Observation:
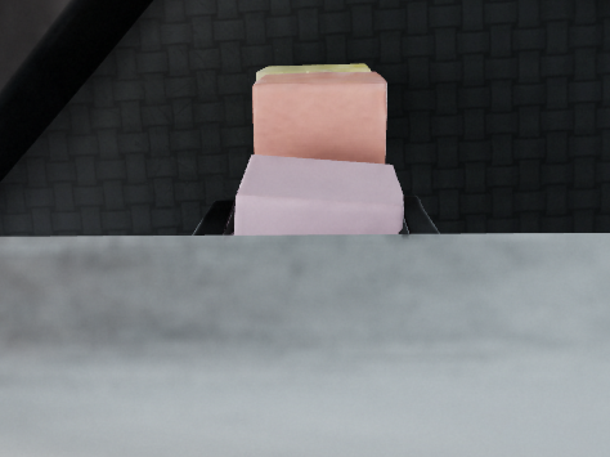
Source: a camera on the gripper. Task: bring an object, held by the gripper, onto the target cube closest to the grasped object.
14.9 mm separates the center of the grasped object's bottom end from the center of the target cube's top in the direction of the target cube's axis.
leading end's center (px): (316, 226)
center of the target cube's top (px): (320, 149)
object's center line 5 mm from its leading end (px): (316, 232)
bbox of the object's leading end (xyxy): [243, 153, 393, 295]
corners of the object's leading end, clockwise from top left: (250, 153), (393, 164), (380, 295), (243, 284)
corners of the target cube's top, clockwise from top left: (251, 83), (386, 80), (387, 213), (256, 215)
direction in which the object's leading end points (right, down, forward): [0.06, -0.25, 0.97]
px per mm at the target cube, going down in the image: 3.8
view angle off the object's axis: 19.0°
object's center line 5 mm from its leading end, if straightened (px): (316, 231)
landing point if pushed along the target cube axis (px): (318, 211)
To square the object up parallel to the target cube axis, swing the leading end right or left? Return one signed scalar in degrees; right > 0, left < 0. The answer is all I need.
1.0
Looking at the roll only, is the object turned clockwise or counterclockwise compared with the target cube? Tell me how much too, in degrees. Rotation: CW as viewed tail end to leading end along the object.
clockwise, 5.6°
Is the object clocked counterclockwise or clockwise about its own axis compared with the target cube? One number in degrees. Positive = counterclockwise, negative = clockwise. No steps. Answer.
-5.6
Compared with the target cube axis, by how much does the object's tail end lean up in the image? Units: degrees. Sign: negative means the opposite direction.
-3.8
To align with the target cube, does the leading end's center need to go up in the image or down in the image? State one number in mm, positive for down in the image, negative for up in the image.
-16.4
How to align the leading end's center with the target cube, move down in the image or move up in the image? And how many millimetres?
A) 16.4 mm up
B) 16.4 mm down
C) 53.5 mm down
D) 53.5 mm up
A
